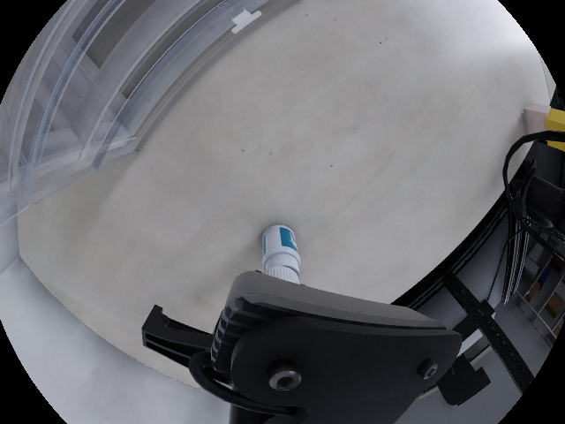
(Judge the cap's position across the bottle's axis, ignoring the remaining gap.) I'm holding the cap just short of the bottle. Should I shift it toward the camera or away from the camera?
I should shift it toward the camera.
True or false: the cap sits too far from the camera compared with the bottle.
True
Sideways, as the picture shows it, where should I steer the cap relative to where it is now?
Further right
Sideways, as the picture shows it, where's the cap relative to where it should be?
Too far left
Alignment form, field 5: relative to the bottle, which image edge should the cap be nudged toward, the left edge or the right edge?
Right edge
